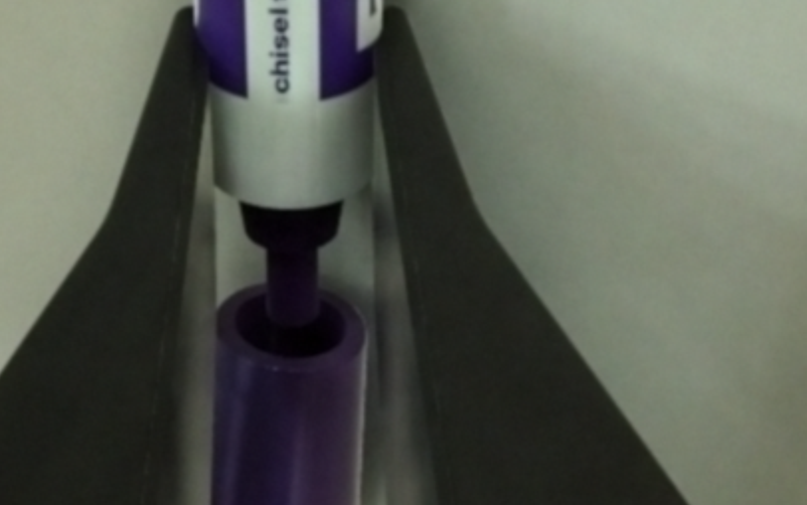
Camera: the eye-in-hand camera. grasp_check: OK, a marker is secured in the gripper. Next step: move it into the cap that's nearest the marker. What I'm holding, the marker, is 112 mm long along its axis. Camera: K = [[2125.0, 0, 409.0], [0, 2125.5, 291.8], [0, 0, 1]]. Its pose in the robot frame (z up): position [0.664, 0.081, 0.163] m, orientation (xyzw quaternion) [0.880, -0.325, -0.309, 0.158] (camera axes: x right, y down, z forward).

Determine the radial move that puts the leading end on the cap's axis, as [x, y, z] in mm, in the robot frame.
[-0.7, 1.0, -2.0]
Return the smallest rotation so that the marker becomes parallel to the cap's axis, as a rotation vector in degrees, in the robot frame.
[-2, 3, -5]
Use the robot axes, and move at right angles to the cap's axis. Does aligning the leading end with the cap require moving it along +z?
No
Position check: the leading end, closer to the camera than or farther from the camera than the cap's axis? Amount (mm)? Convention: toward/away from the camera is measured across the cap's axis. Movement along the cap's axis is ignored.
2.3 mm closer
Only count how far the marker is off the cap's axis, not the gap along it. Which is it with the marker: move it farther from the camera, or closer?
Move it farther from the camera, 2.3 mm.
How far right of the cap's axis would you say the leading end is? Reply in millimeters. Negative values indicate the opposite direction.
+0.3
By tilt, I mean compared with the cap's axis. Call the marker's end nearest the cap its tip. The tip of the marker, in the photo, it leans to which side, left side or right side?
right
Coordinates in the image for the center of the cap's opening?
(290, 323)
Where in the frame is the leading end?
(293, 328)
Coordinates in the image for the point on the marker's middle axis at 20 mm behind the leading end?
(290, 154)
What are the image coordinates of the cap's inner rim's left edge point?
(233, 317)
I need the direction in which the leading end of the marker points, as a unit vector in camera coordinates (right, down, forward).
[-0.02, 0.81, 0.58]
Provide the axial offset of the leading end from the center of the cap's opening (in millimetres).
1.2
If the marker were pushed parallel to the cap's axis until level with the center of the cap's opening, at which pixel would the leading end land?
(291, 338)
